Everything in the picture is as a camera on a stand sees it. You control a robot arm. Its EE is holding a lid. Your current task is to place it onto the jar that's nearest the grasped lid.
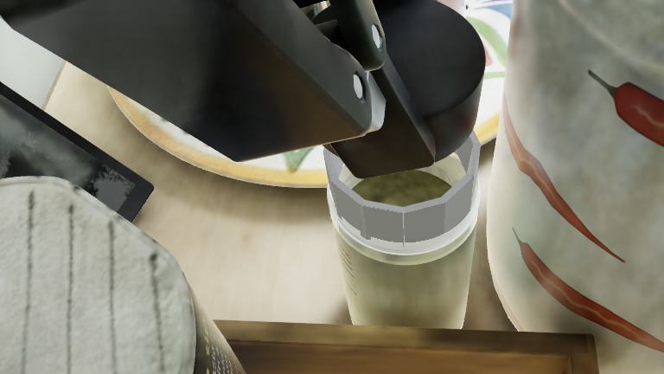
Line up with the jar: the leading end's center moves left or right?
right
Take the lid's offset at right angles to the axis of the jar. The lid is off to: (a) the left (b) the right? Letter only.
a
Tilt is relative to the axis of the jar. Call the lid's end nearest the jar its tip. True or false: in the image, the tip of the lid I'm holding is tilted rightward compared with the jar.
False
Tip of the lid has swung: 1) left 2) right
1
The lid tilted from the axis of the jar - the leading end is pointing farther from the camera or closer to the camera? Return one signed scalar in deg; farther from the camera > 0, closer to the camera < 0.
-1
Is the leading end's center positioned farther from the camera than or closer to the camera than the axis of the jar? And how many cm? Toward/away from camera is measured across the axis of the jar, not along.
farther, 1.1 cm
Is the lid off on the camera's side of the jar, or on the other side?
the other side
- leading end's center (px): (388, 102)
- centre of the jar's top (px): (401, 146)
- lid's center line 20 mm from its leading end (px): (390, 48)
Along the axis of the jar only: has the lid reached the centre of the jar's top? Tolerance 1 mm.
no
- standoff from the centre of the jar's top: 0.7 cm
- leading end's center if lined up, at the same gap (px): (400, 131)
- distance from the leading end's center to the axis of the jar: 1.1 cm
